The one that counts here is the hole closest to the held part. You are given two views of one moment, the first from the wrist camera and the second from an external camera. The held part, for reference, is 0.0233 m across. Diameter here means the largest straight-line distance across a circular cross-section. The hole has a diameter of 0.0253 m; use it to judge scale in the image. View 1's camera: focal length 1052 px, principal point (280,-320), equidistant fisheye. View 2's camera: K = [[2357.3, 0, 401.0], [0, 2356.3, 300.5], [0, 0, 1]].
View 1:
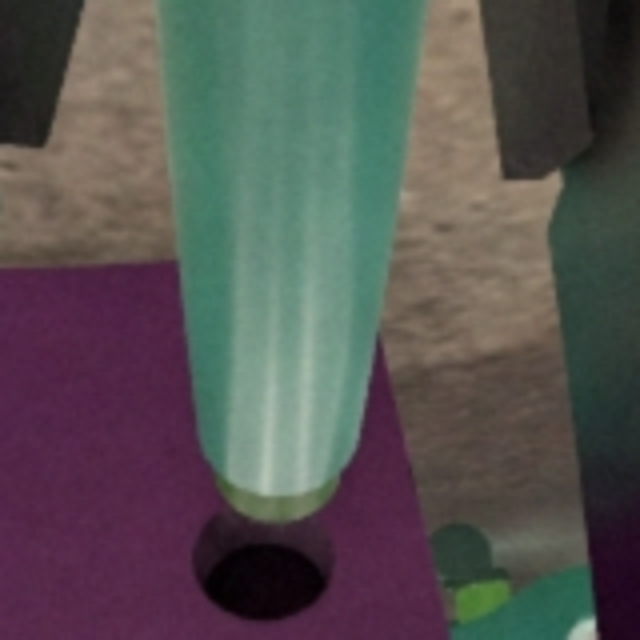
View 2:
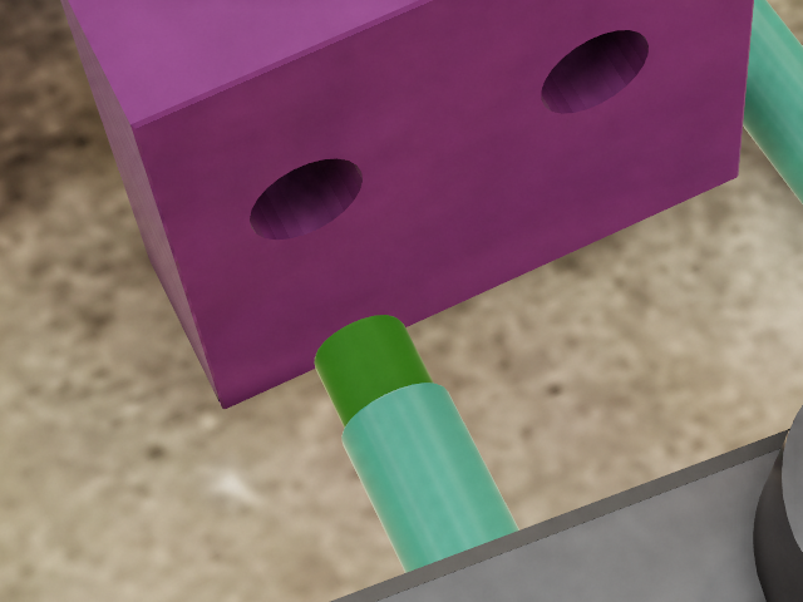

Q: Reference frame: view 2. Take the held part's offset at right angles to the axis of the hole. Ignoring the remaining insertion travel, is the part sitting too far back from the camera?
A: Yes.
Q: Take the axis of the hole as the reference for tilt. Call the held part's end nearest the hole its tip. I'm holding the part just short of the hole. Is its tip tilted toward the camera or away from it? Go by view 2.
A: Toward the camera.
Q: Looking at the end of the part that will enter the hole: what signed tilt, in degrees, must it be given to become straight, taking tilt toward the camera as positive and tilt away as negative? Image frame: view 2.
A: -2°
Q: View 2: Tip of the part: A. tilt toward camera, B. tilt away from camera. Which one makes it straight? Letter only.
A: B
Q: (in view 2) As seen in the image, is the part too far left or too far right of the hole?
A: Too far left
